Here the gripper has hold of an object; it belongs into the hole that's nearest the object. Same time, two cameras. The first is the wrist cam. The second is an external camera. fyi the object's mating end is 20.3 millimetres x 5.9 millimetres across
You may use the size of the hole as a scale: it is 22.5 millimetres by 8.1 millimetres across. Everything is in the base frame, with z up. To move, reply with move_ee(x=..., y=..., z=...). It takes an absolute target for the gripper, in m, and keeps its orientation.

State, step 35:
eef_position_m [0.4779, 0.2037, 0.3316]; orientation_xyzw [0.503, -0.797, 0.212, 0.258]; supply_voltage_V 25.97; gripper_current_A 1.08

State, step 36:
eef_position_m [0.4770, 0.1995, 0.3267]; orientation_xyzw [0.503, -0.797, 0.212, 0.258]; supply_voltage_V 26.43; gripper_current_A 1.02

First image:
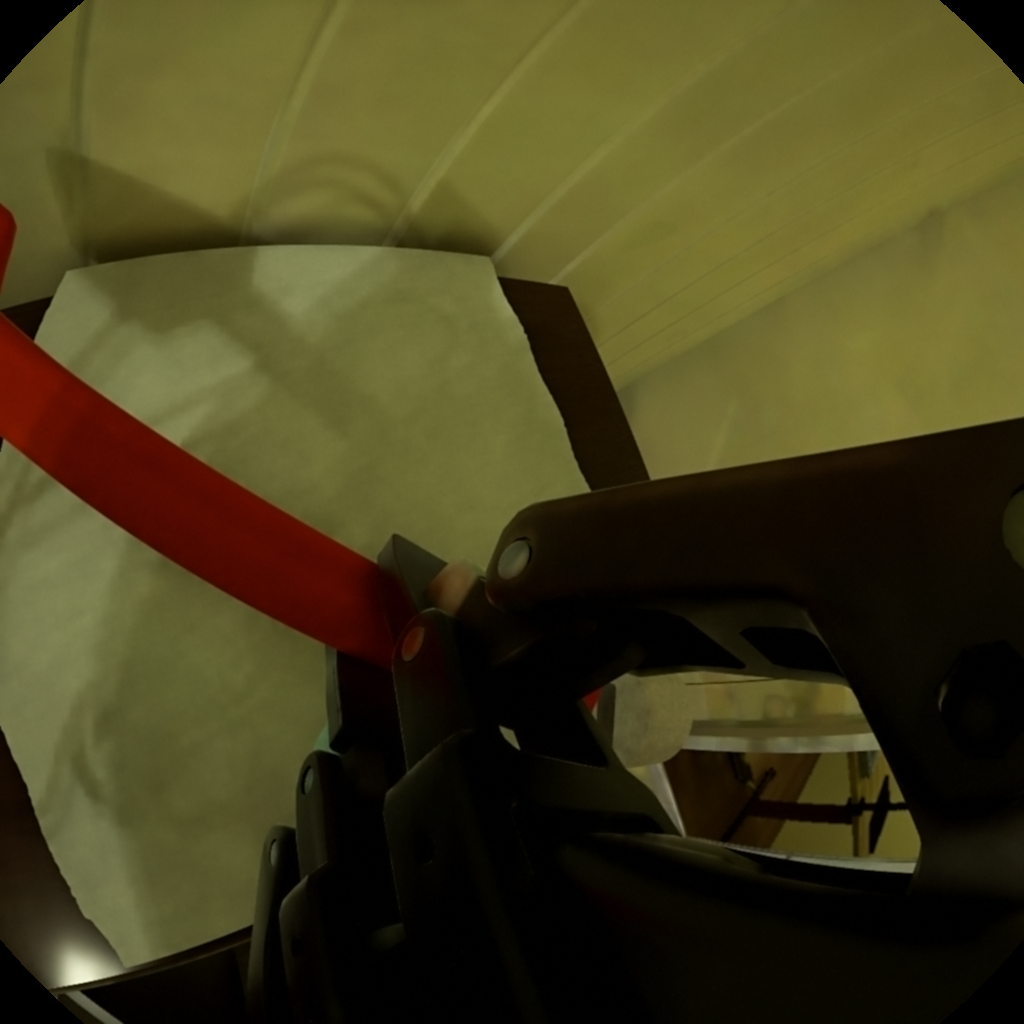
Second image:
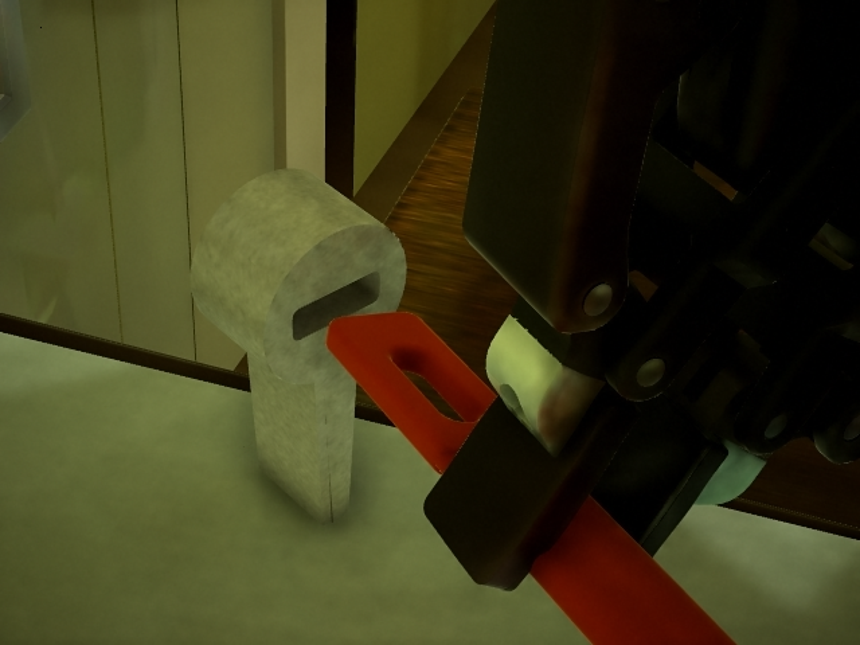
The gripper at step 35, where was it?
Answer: [0.4779, 0.2037, 0.3316]
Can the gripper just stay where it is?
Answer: move_ee(x=0.4770, y=0.1995, z=0.3267)
